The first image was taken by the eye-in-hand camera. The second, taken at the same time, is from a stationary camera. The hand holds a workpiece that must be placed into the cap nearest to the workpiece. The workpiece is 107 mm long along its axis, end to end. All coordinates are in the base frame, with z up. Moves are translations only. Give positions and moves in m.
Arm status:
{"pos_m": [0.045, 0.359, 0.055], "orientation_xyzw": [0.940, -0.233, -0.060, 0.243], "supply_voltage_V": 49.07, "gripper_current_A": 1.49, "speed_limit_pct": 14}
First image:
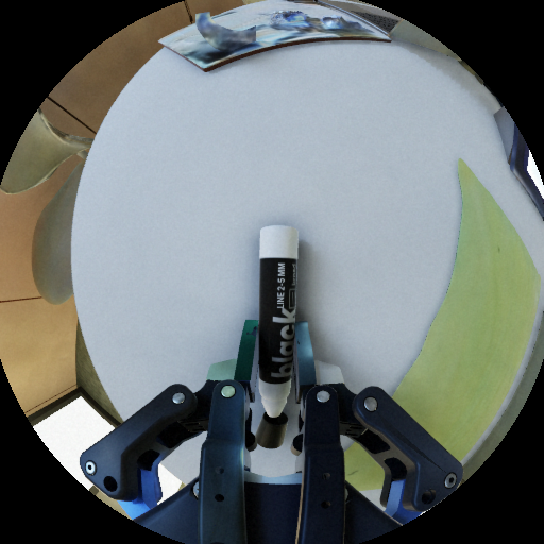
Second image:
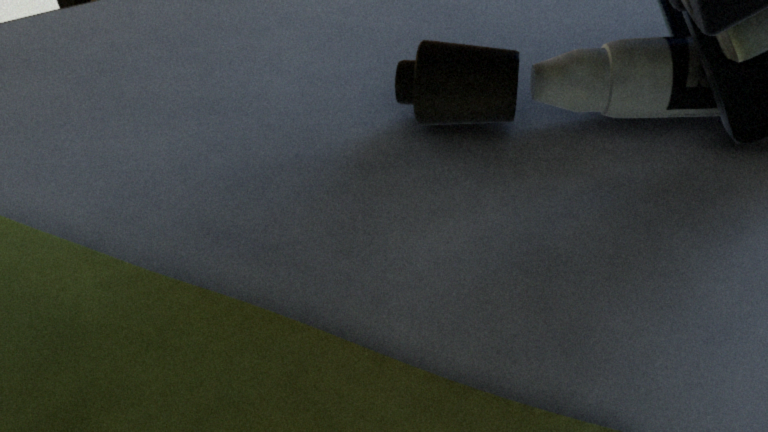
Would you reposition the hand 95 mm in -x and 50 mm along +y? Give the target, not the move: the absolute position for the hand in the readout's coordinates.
[-0.050, 0.409, 0.055]
